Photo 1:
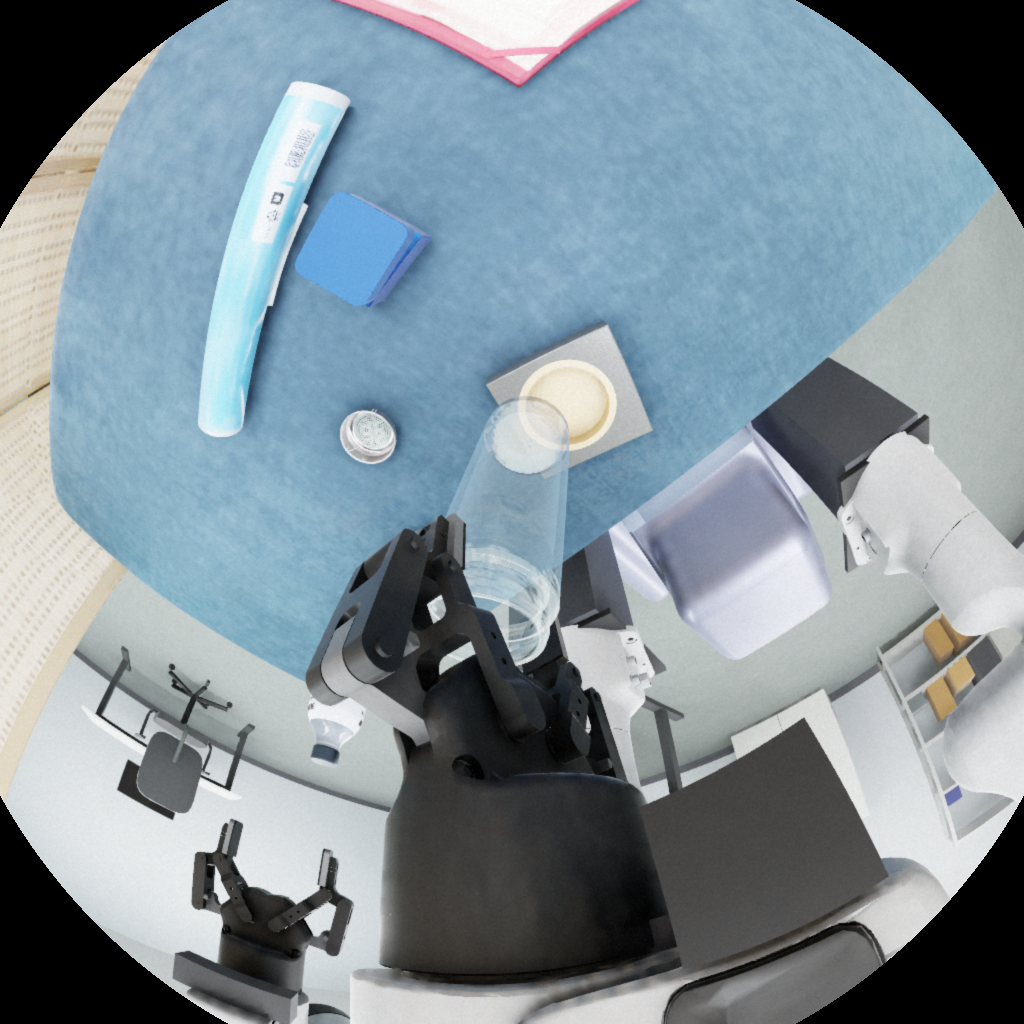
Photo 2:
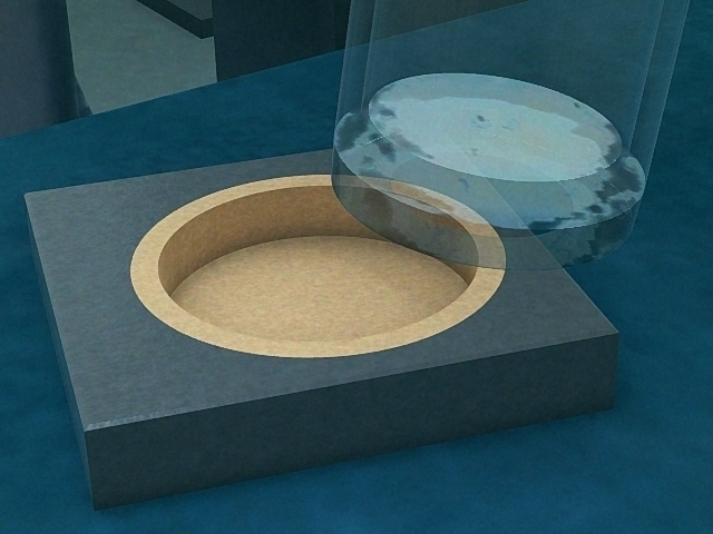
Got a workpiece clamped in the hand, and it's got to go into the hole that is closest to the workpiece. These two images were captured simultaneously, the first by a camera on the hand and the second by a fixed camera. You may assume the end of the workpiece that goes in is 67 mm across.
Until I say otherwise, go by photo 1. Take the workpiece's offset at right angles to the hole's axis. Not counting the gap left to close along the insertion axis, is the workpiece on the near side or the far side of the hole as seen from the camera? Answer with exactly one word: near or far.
far

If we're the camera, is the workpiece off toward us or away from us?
away from us

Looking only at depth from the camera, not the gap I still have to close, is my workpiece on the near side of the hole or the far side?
It's on the far side.

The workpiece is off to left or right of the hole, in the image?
Left

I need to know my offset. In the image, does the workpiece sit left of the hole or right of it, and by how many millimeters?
Left of it, 35 mm

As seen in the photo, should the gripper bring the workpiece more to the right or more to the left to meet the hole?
It should bring it more to the right.

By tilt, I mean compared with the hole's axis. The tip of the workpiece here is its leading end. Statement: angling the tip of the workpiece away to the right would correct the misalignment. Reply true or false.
false

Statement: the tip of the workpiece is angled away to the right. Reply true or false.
true

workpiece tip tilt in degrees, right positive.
8
